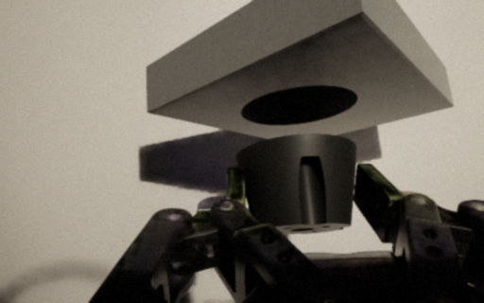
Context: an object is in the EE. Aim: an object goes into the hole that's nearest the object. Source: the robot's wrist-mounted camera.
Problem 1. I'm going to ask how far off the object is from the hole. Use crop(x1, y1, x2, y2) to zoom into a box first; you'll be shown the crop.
crop(180, 0, 460, 280)
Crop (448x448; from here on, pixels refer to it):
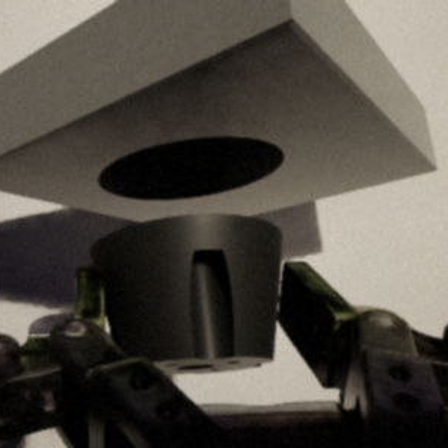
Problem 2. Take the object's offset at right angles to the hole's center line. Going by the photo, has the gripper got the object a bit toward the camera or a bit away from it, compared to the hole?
A bit toward the camera, 8.4 mm.
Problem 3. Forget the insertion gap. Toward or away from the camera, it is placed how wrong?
Too much toward the camera
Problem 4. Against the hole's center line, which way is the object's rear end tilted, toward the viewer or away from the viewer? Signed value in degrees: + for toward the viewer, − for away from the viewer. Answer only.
8
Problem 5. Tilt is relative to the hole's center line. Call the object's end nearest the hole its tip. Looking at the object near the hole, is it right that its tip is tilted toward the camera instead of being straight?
No
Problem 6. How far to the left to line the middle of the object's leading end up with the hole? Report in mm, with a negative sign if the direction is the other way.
-4.6
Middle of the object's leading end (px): [183, 250]
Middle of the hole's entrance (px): [188, 173]
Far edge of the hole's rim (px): [190, 197]
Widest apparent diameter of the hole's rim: 187 px
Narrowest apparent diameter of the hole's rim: 58 px
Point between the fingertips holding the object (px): [187, 285]
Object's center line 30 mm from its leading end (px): [193, 341]
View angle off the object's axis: 72°
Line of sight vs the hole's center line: 72°
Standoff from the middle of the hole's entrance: 28.7 mm
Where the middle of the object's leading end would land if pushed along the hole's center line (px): [174, 167]
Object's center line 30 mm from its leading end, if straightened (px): [194, 342]
